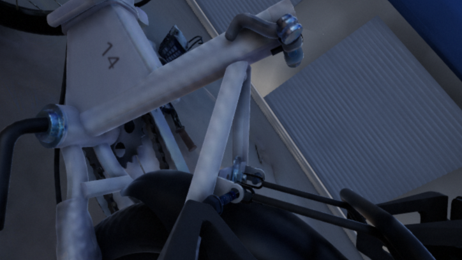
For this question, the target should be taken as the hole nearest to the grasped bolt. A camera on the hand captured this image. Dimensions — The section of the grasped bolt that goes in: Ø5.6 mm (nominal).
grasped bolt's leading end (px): (232, 195)
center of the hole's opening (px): (234, 193)
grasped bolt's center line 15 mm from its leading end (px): (217, 203)
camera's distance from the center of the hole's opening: 14.1 cm
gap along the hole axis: 3.4 mm
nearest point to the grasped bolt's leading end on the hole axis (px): (232, 195)
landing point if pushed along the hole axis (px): (234, 193)
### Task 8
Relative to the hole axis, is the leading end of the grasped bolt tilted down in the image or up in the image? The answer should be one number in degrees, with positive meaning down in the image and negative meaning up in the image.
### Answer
-6
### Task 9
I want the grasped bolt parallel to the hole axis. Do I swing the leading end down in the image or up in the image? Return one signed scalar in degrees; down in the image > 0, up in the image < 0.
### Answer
6
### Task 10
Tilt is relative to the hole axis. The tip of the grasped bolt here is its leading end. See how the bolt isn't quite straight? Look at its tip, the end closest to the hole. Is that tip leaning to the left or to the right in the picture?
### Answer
Right
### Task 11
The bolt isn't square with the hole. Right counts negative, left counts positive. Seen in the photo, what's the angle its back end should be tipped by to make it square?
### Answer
-17°
